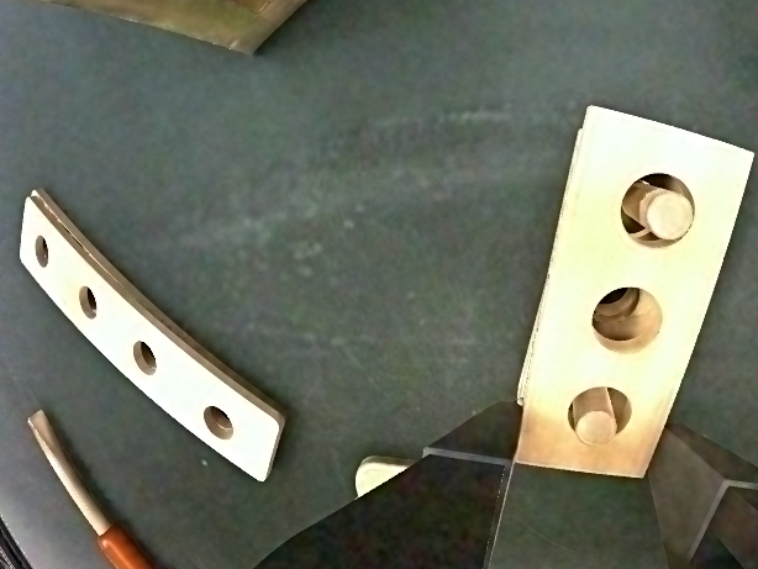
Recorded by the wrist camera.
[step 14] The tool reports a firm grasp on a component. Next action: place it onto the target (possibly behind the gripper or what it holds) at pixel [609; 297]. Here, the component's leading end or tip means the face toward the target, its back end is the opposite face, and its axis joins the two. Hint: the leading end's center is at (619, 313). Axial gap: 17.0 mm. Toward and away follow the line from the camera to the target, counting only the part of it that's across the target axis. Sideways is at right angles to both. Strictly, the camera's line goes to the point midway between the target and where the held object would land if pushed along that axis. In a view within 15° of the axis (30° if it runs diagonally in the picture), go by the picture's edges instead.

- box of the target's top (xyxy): [518, 126, 710, 437]
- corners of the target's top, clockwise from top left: (578, 126), (710, 160), (632, 437), (518, 420)
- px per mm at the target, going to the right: 4.5
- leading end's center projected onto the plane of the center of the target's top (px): (607, 288)

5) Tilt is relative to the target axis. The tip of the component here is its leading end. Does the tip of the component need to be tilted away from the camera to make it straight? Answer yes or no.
yes

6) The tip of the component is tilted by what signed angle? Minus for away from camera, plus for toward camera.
+4°

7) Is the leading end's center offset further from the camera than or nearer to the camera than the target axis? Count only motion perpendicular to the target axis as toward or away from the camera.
nearer

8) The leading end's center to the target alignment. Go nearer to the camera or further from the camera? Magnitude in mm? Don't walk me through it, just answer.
further, 2 mm

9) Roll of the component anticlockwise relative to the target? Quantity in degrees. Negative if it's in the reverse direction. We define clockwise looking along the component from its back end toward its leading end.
0
